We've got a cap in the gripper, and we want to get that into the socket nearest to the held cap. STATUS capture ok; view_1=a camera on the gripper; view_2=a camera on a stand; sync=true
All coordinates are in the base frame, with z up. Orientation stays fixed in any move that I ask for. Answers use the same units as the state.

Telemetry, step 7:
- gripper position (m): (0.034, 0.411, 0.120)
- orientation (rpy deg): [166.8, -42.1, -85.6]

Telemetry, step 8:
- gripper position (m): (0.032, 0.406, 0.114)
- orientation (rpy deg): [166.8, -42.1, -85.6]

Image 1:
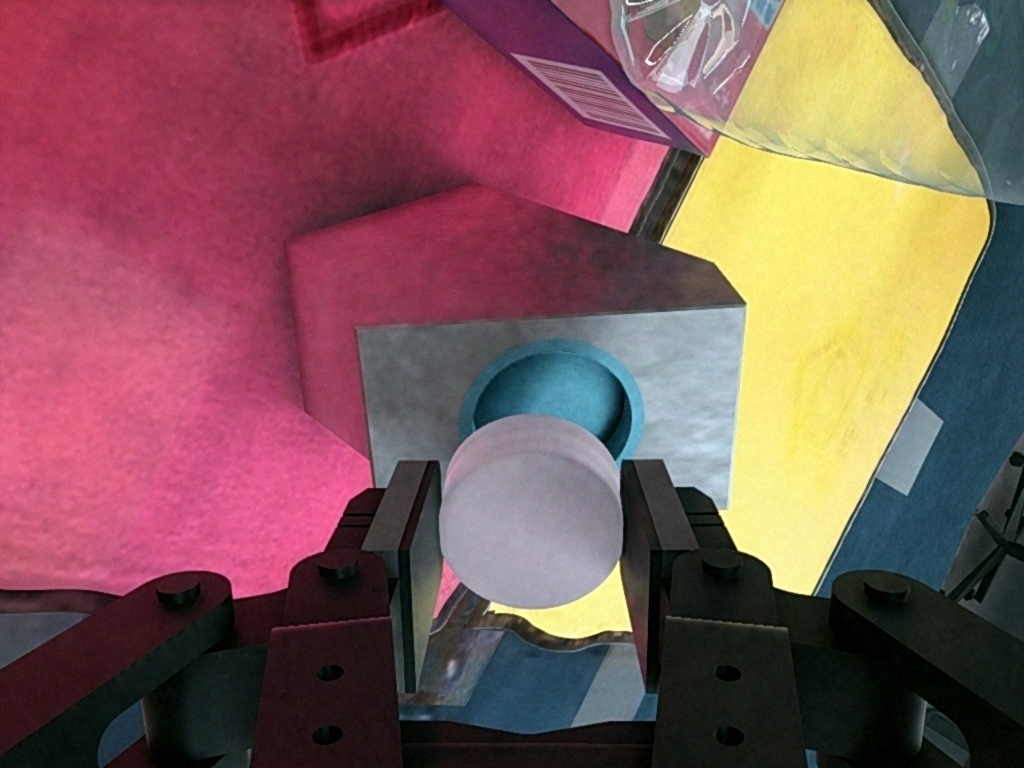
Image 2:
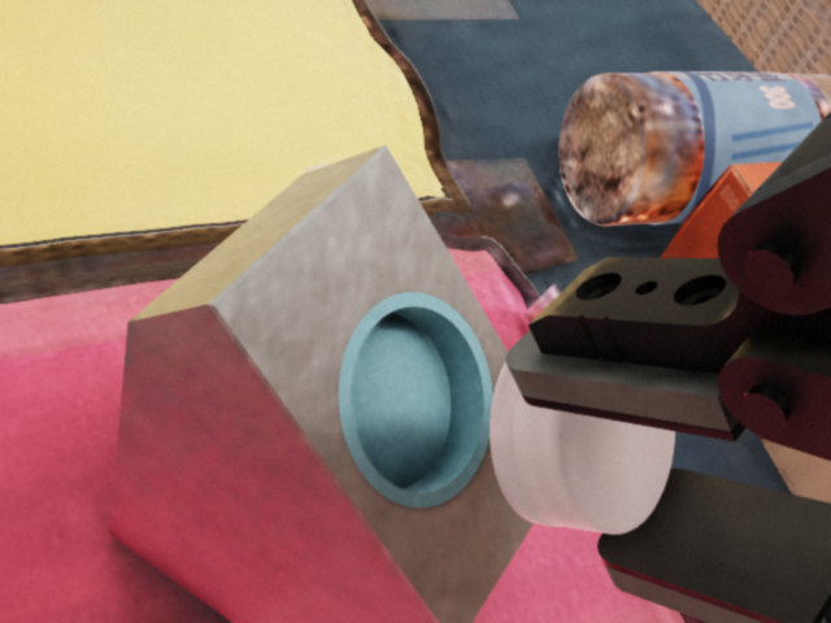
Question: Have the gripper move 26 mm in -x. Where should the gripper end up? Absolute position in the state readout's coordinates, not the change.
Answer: (0.006, 0.406, 0.114)

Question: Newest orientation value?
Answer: [166.8, -42.1, -85.6]

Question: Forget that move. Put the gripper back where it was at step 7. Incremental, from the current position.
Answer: (0.002, 0.005, 0.006)
